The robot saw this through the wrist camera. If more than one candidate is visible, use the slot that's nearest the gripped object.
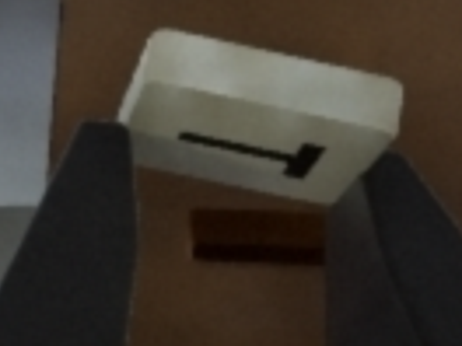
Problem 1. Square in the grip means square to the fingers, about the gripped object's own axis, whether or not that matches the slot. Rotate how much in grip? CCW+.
+7°
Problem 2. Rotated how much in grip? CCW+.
-7°
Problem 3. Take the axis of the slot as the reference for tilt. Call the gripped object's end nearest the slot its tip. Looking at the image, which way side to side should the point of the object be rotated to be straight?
Right
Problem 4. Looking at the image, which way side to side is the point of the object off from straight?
Left
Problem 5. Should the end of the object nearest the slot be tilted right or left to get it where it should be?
right
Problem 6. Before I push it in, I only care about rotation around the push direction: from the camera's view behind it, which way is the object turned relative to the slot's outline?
Clockwise
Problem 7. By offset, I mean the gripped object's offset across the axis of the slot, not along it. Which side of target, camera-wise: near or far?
Near.
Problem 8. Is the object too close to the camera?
Yes.
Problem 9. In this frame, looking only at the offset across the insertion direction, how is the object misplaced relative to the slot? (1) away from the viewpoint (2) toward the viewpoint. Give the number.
2
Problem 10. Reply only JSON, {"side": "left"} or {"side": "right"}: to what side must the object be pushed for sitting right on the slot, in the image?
{"side": "right"}
